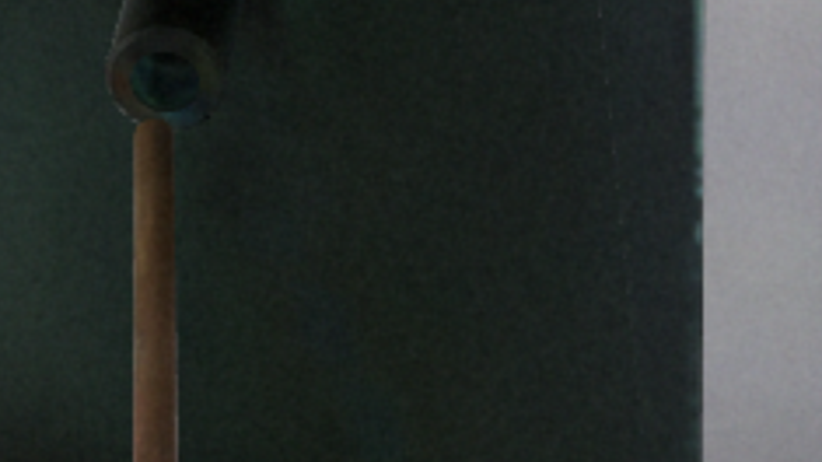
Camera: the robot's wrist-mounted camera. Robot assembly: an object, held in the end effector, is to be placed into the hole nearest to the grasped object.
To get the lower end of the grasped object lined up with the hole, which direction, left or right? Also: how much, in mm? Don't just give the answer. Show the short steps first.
Leading end at (154, 130), hole at (164, 82)
Gap along the axis ≈ 6.1 mm
Pushed straight in, it lands at (166, 80)
Its miss has a component of 0.9 px right
Scale that way ≈ 15.37 px/mm
Offset = 0.9 / 15.37 = 0.1 mm
Final answer: left, 0.1 mm

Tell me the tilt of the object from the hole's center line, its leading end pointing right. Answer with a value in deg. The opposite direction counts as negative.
-10

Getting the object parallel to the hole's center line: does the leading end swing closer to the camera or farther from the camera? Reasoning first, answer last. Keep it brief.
If it were straight, the object would be seen about 33° from end-on
It's seen about 47° from end-on
Its tail end leans 47 - 33 = 14° farther from the camera, so its leading end points closer to the camera
Final answer: farther
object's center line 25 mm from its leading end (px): (155, 454)
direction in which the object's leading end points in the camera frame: [0.00, -0.73, 0.69]
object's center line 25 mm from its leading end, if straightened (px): (97, 368)
